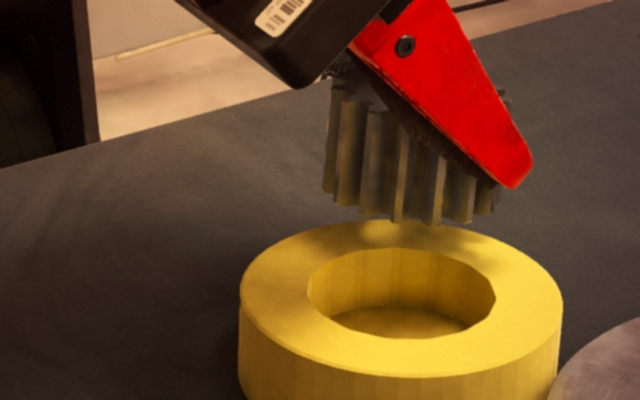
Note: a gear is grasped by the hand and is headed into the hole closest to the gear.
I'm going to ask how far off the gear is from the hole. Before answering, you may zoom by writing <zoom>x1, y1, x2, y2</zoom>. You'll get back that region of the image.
<zoom>190, 50, 540, 400</zoom>
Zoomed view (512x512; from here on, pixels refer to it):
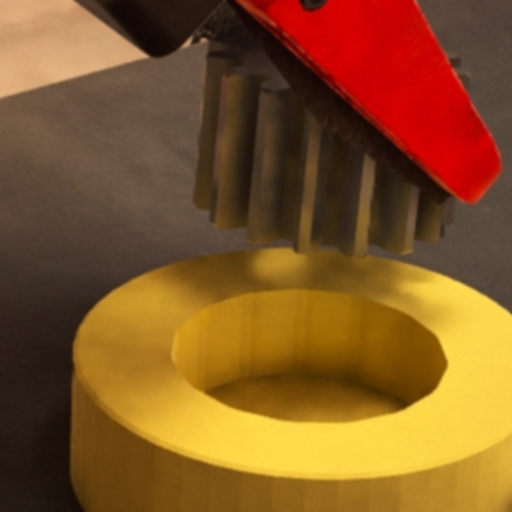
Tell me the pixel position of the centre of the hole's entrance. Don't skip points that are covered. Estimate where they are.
[309, 354]
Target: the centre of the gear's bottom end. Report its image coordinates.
[322, 209]
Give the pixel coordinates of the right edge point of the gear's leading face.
[452, 222]
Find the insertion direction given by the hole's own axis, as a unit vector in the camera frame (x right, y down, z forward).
[-0.04, 0.89, 0.45]
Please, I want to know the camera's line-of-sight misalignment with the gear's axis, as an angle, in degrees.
69
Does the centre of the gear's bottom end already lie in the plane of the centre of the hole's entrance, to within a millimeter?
no
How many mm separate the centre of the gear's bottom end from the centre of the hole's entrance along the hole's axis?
11 mm
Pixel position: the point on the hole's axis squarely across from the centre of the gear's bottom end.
[313, 292]
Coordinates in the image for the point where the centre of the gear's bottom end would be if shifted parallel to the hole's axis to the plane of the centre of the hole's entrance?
[318, 269]
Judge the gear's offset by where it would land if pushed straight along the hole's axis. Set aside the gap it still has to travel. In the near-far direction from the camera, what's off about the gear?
It's too far from the camera.
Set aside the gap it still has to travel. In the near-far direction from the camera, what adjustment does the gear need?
Move it nearer the camera.
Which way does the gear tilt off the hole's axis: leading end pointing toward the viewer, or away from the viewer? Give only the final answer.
toward
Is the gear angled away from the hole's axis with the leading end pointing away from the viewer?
no
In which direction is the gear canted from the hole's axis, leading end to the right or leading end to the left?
left
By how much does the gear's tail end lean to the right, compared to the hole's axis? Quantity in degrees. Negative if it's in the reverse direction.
2
